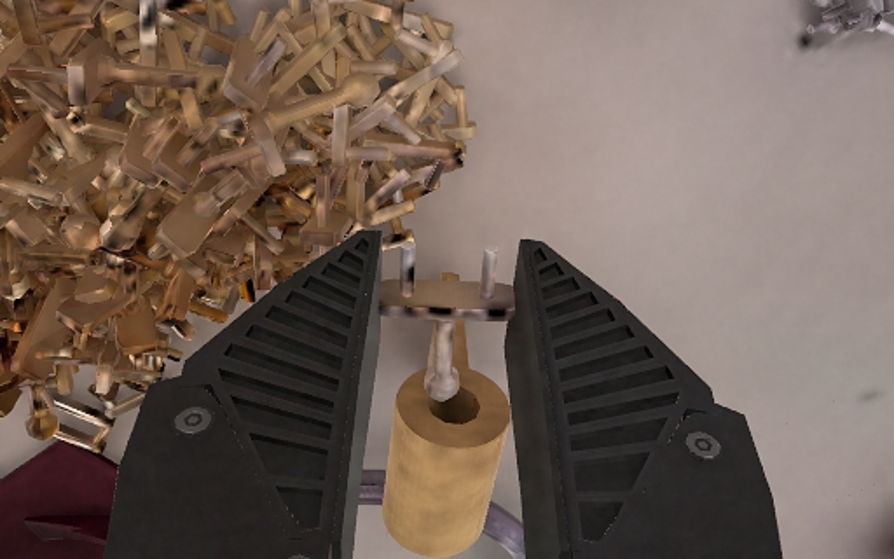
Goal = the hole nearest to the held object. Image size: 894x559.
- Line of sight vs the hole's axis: 45°
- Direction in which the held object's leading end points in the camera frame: [-0.04, 0.77, 0.64]
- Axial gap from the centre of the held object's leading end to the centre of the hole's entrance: 2.3 mm
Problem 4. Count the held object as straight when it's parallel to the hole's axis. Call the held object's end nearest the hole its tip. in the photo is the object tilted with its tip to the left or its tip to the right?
right
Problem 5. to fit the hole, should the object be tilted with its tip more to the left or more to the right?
left
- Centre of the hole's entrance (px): (453, 404)
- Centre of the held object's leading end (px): (441, 394)
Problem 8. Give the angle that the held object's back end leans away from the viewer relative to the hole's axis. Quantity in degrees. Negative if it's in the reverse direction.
-5
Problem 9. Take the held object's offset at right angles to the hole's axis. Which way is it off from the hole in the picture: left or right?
Left
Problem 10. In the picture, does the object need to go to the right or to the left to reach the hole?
It needs to go to the right.
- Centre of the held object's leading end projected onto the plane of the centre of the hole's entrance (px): (439, 402)
